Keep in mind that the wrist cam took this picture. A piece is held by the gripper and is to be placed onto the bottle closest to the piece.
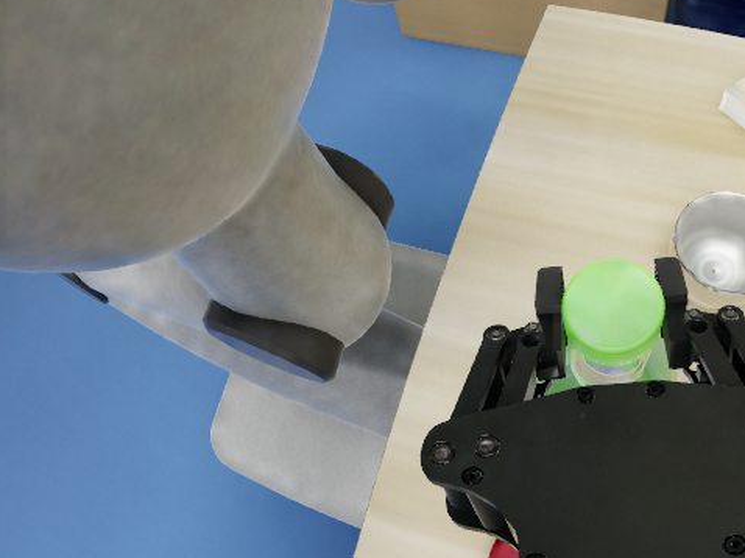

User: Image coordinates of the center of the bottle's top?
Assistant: [613, 342]
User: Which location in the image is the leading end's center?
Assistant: [612, 320]
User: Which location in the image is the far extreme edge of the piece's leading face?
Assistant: [622, 277]
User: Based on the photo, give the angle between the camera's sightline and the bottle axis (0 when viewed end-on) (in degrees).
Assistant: 17
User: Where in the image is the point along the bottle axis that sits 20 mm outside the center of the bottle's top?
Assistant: [618, 323]
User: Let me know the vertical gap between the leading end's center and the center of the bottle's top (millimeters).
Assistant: 8
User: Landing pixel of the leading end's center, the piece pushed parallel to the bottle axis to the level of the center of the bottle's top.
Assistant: [611, 328]
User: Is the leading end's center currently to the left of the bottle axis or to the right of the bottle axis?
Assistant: left
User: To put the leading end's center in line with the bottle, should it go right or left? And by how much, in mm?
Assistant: 2 mm right
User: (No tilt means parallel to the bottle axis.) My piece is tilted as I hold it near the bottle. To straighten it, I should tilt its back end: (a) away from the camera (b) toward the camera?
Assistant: a
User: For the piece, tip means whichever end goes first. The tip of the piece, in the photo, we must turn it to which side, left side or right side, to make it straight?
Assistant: left
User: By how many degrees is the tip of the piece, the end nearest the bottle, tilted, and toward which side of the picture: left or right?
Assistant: 4° to the right
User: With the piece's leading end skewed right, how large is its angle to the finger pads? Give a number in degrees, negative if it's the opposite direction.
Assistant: 0
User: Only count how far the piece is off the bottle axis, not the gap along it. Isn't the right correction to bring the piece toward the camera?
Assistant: Yes
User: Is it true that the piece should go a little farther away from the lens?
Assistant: No
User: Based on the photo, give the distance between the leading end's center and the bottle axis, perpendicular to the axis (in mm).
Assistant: 5
